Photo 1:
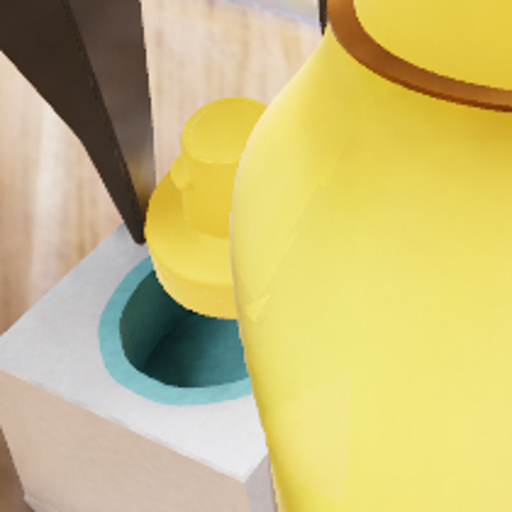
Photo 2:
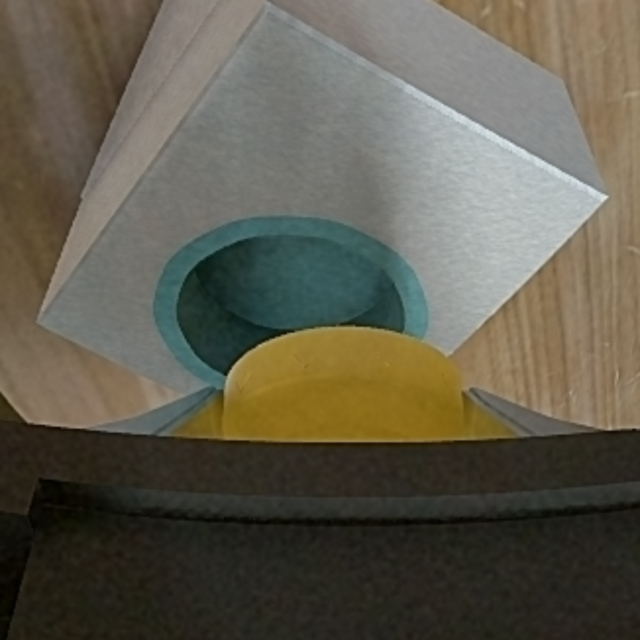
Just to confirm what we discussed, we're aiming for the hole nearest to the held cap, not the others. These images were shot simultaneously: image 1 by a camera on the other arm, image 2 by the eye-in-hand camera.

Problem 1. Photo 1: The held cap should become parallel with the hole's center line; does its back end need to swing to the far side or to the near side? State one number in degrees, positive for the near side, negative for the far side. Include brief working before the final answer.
Leading end at (254, 235)
30 mm back along its center line: (227, 130)
If it were straight, that would be at (228, 117)
The difference has a component of 10.9 px to the near side
At about 3.12 px/mm, that's 10.9 / 3.12 = 3.5 mm
Its back end leans asin(3.5 / 30) = 7° that way, so its leading end points to the far side
=> -7
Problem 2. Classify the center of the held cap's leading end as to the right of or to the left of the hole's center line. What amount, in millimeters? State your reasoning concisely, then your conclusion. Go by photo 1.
Leading end at (254, 235), hole at (221, 307)
Gap along the axis ≈ 18.7 mm
Pushed straight in, it lands at (268, 302)
Its miss has a component of 47.3 px right
Scale that way ≈ 4.93 px/mm
Offset = 47.3 / 4.93 = 9.6 mm
=> 9.6 mm right
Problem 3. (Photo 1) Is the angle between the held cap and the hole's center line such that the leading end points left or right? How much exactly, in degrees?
1° right
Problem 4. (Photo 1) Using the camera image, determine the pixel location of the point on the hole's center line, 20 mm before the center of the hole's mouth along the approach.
(203, 234)
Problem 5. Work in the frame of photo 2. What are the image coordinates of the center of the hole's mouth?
(290, 320)
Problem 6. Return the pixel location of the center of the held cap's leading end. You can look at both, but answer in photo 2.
(344, 396)
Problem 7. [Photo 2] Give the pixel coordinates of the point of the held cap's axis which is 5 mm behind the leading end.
(344, 420)
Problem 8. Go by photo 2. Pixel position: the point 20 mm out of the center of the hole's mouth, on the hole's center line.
(284, 399)
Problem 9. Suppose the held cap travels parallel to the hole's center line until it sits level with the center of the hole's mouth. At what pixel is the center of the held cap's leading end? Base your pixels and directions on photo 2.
(344, 322)
